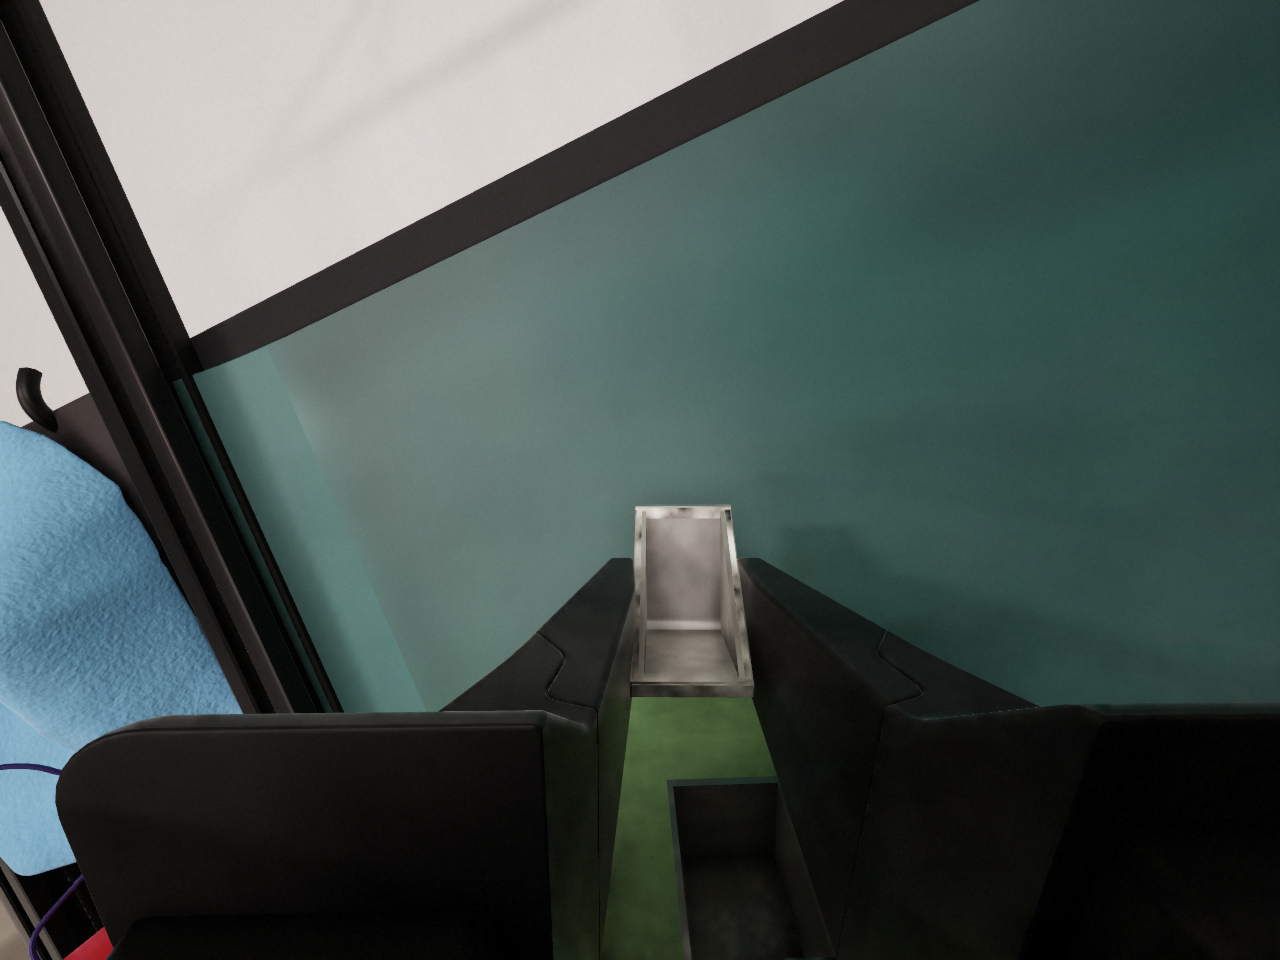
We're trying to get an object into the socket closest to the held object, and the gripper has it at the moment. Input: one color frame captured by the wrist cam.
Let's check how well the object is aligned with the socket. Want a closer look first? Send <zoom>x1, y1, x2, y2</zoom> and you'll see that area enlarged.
<zoom>360, 350, 970, 960</zoom>
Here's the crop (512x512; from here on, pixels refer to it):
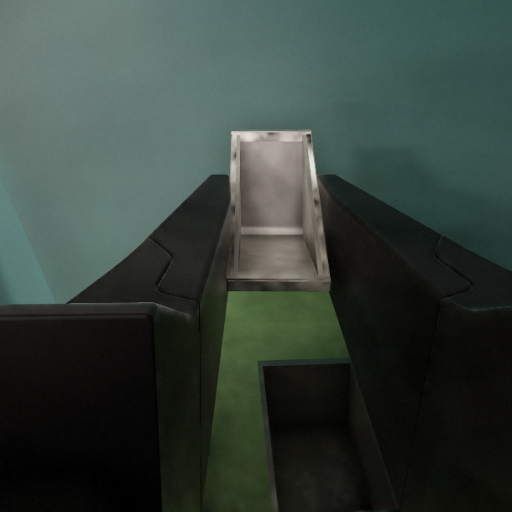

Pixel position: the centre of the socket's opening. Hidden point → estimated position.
(320, 426)

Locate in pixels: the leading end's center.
(274, 265)

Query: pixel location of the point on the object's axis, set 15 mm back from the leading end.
(274, 193)

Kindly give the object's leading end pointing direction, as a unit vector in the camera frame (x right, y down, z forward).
[0.01, 1.00, 0.01]

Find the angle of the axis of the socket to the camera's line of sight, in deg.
45.2

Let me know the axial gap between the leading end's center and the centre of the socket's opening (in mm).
24.1

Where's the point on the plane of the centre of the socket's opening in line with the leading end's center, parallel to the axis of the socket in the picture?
(274, 365)

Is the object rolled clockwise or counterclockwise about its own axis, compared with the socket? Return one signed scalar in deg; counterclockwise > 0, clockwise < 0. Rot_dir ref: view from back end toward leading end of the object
-2.8

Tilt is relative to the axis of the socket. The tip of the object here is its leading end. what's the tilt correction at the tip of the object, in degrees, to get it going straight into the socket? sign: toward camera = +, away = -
-12.4°

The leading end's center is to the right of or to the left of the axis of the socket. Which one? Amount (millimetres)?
9.3 mm left

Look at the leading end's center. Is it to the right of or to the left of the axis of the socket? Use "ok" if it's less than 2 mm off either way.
left

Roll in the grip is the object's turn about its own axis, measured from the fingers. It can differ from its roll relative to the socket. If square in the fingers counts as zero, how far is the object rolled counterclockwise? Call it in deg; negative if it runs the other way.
-3.9

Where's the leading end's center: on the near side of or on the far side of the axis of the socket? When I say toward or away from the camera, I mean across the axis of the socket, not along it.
far side

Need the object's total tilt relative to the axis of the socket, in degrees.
12.4
